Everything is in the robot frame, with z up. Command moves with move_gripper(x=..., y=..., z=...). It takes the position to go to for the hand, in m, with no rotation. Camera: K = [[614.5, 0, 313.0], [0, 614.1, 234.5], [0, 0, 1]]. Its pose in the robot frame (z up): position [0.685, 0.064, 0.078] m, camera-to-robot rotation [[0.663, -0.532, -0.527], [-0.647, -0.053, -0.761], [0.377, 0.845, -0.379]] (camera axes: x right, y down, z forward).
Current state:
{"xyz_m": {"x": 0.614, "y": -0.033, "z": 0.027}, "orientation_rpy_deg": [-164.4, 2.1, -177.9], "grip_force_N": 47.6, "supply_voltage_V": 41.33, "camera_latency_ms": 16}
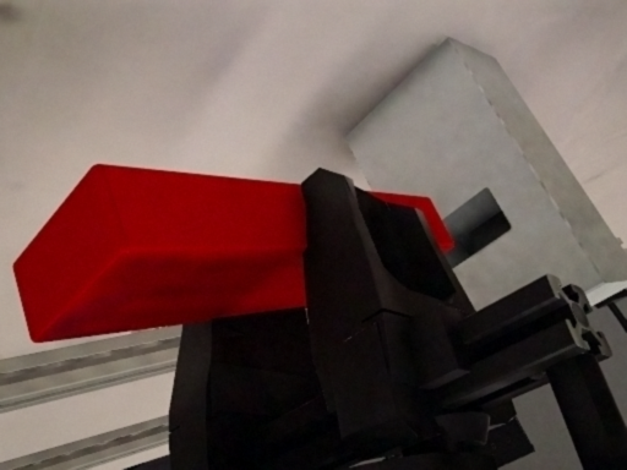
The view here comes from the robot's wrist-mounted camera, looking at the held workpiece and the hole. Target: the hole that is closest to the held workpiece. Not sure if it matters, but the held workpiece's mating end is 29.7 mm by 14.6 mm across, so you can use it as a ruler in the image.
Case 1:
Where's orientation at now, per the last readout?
[-164.4, 2.1, -177.9]
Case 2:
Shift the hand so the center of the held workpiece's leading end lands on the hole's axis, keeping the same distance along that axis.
move_gripper(x=0.609, y=-0.033, z=0.018)
